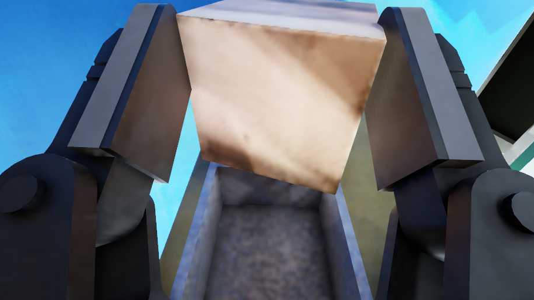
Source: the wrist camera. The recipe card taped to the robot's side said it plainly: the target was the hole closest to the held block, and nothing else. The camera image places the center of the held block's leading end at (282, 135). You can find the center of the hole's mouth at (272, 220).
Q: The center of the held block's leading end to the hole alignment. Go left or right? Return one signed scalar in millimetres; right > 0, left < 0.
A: -1.2

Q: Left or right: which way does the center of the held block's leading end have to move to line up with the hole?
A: Left

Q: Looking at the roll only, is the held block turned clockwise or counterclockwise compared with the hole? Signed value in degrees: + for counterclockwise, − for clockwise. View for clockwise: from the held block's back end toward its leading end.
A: -17.0

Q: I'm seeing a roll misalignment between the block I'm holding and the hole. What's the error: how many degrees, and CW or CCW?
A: 17.0° CW

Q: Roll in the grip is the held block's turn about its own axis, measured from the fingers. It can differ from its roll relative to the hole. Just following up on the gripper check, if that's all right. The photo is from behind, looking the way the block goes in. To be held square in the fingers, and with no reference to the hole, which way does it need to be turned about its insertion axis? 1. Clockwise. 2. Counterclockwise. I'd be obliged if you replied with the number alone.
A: 2

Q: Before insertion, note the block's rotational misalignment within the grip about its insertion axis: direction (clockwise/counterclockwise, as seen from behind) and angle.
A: Clockwise, 15.2°
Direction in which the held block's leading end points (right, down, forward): [-0.04, 0.79, 0.61]
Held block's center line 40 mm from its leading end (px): (291, 37)

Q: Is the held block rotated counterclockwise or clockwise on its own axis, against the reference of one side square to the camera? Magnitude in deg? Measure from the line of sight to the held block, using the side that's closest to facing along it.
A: Clockwise, 12.2 degrees
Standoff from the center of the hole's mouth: 16.0 mm

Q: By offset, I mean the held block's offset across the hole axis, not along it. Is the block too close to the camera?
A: No.

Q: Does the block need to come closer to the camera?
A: Yes.
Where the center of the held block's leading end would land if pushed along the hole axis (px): (280, 162)
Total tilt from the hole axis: 1.0 degrees
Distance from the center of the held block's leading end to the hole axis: 29.9 mm
